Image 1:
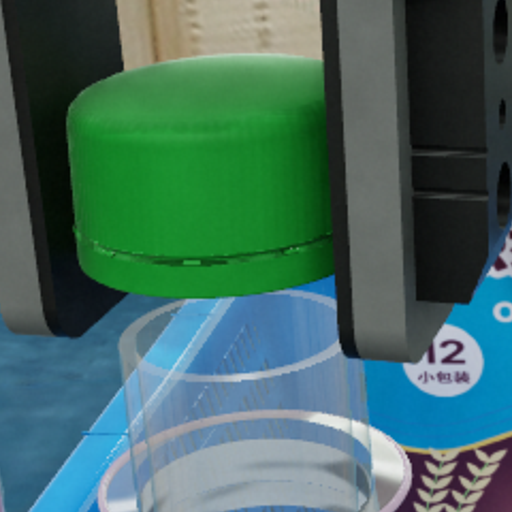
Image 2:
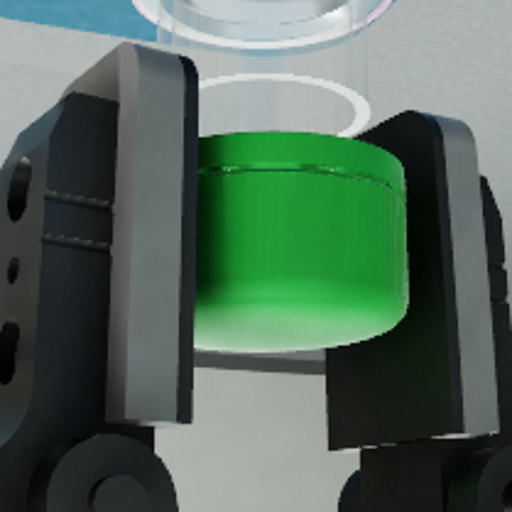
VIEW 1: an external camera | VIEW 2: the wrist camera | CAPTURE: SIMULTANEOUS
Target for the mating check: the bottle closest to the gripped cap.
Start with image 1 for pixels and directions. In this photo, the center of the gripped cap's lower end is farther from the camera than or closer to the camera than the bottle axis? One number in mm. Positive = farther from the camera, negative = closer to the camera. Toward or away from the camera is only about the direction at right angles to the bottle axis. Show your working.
Image 1: leading end at (227, 245), bottle at (237, 332)
Image 2: leading end at (264, 179), bottle at (262, 116)
Let g be the gap along the axis, d the offset away from image 1's camera, and s the offset to the right in image 1
s ≈ -0.2 mm
In image 1 it looks 9.0 mm out along the axis: 0.93 g + 0.37 d = 9.0
In image 2 it looks 6.9 mm out along the axis: 0.93 g - 0.37 d + 0.06 s = 6.9
Solving: g = 8.6 mm, d = 2.8 mm
So: 2.8
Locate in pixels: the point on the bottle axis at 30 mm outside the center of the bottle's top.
(208, 46)
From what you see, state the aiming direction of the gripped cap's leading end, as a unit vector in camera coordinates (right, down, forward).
[0.09, 0.95, 0.29]
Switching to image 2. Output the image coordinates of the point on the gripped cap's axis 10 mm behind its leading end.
(266, 266)
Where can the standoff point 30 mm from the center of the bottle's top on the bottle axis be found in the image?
(261, 375)
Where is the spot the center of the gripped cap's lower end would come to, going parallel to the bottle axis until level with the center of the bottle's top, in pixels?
(264, 107)
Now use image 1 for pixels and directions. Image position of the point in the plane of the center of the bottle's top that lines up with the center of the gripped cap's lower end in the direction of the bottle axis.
(235, 322)
